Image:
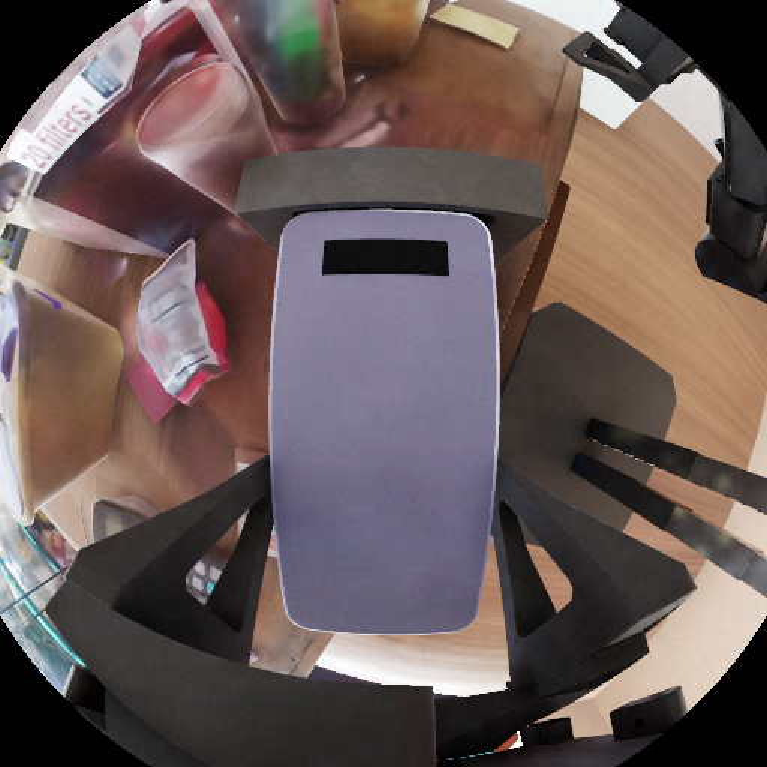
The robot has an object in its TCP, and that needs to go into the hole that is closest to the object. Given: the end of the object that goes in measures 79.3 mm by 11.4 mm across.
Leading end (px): (386, 214)
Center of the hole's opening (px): (394, 214)
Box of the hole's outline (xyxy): [289, 211, 499, 228]
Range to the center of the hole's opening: 12.8 cm
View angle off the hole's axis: 63 deg
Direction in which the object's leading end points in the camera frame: [0.01, -1.00, 0.03]
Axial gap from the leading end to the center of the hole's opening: 1.8 mm
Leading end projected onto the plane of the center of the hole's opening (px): (386, 210)
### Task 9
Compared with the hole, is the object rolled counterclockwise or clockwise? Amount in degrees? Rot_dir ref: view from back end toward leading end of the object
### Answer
0 deg
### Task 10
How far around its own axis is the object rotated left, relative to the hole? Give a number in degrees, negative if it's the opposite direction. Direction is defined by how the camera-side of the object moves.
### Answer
0
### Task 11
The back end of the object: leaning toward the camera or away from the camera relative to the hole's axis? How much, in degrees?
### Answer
Toward, 6 deg
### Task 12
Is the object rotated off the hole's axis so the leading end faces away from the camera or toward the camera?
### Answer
Away
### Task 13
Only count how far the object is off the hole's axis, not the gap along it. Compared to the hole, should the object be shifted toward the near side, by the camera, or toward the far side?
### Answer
Toward the far side, 3.5 mm.
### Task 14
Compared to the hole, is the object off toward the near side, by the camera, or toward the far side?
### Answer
Toward the near side, 3.5 mm.
